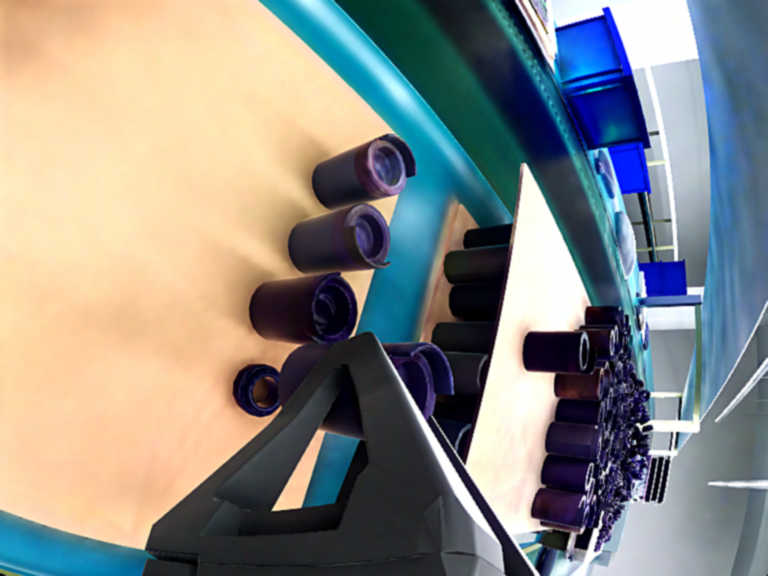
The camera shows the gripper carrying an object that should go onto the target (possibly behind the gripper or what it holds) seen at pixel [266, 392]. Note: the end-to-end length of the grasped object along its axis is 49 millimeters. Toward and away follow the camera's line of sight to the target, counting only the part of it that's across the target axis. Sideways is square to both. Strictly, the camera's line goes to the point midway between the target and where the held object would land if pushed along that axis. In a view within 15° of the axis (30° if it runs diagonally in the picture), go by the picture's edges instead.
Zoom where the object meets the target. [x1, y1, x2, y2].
[160, 210, 470, 520]
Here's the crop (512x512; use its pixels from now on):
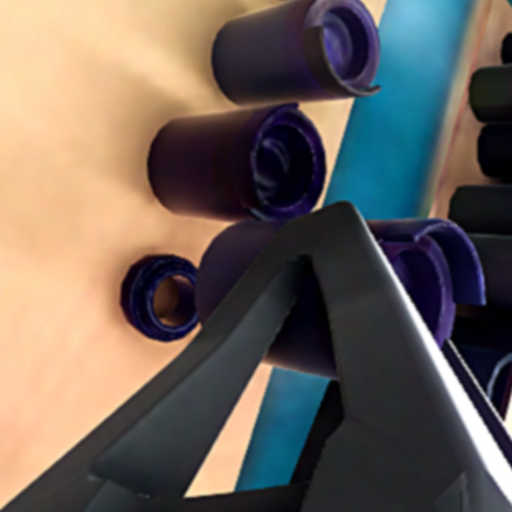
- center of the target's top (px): (176, 301)
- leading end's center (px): (249, 289)
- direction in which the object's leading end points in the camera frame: [-0.78, 0.10, 0.62]
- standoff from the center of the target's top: 41.0 mm
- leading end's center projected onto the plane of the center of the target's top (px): (158, 266)

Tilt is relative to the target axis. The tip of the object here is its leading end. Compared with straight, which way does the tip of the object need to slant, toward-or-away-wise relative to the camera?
Away from the camera

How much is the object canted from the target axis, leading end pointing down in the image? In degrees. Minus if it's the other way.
4.2

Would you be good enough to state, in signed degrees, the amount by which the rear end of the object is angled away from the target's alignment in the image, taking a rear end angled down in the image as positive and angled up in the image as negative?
-4.2°

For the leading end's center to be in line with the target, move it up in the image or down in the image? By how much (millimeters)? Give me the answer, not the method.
down, 7.7 mm

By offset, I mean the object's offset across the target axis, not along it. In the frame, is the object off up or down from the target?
up

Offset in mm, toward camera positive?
8.4 mm
